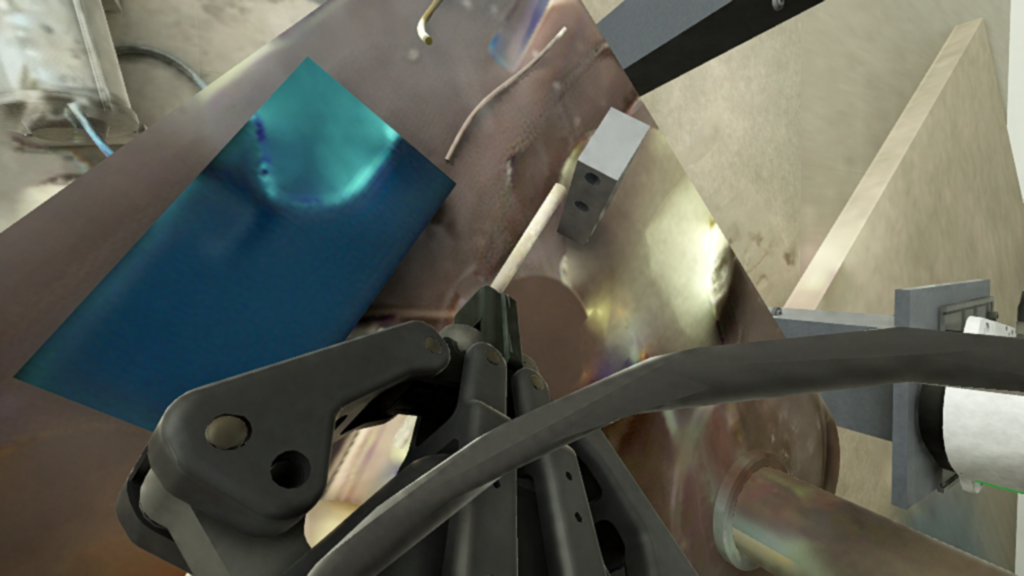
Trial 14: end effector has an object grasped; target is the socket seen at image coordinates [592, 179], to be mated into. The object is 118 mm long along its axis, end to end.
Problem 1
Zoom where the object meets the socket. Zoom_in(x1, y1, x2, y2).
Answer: zoom_in(480, 110, 650, 280)
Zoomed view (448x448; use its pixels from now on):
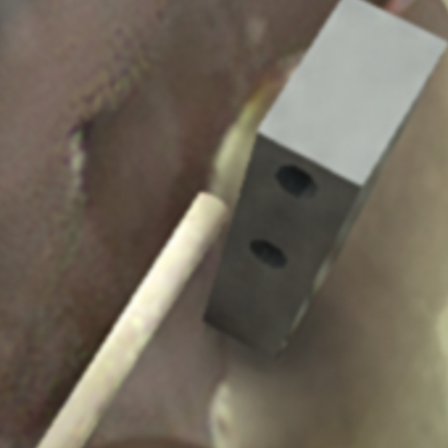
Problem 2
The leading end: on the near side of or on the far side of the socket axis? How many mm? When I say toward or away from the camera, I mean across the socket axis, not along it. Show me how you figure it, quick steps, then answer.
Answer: Leading end at (214, 204), socket at (296, 181)
Gap along the axis ≈ 14.0 mm
Pushed straight in, it lands at (259, 134)
Its miss has a component of 19.9 px to the near side
Scale that way ≈ 3.66 px/mm
Offset = 19.9 / 3.66 = 5.4 mm
Answer: 5.4 mm to the near side
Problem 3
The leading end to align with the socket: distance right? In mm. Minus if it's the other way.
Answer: 8.9
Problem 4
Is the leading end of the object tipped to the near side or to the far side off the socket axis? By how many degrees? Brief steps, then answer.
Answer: Leading end at (214, 204)
30 mm back along its center line: (108, 370)
If it were straight, that would be at (112, 362)
The difference has a component of 11.8 px to the far side
At about 2.28 px/mm, that's 11.8 / 2.28 = 5.2 mm
Its back end leans asin(5.2 / 30) = 10° that way, so its leading end points to the near side
Answer: 10 degrees to the near side
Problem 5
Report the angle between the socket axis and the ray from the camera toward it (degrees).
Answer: 58
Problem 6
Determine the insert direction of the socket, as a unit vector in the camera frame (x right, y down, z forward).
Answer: [0.52, -0.82, 0.24]
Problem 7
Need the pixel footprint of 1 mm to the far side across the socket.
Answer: 3.6
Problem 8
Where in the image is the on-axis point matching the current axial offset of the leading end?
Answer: (253, 249)
